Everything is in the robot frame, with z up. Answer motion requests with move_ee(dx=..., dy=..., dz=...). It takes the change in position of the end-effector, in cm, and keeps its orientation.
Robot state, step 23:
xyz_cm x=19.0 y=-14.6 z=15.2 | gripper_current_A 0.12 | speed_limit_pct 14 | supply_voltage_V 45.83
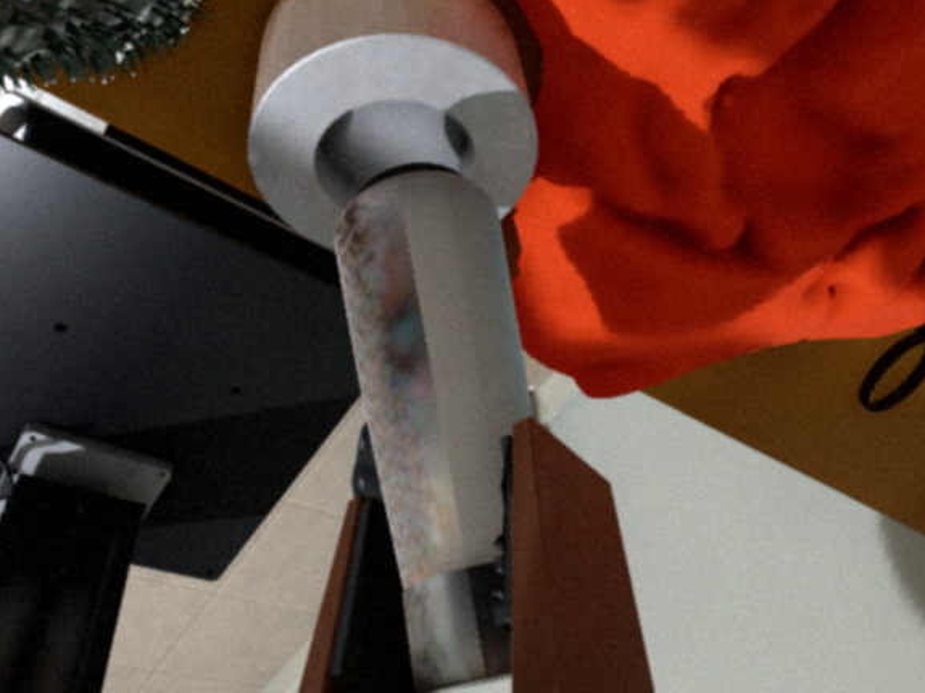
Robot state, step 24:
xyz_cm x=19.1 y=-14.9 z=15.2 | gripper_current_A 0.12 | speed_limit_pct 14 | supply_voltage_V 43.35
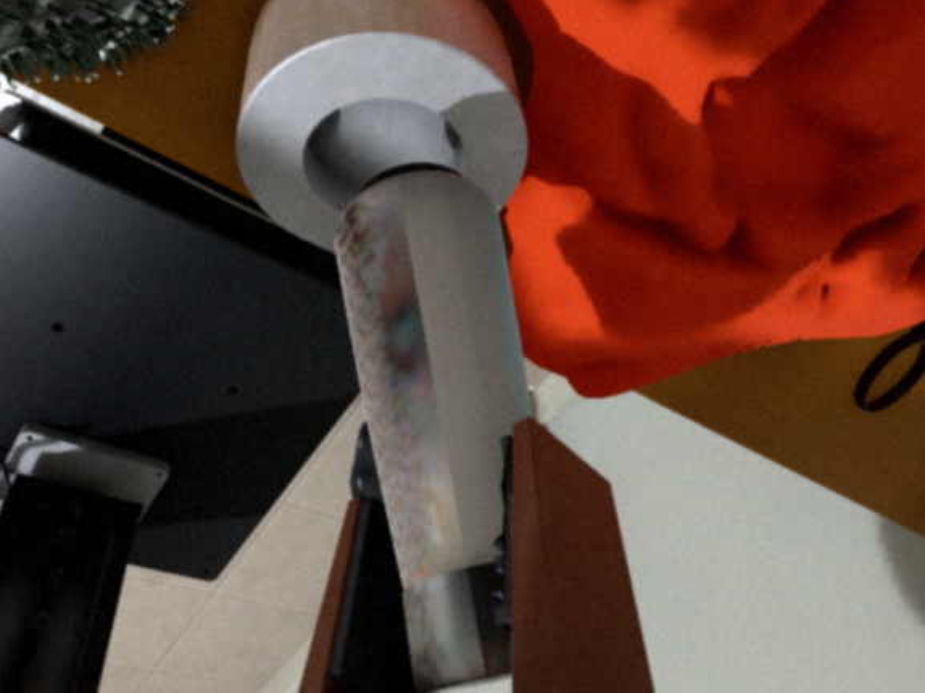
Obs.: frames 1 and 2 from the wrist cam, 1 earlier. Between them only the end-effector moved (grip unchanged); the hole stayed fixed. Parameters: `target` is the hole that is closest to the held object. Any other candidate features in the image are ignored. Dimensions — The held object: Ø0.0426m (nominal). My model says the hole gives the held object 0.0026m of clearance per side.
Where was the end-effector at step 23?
x=19.0 y=-14.6 z=15.2
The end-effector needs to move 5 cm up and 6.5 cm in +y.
move_ee(dx=0.0, dy=6.5, dz=5.0)
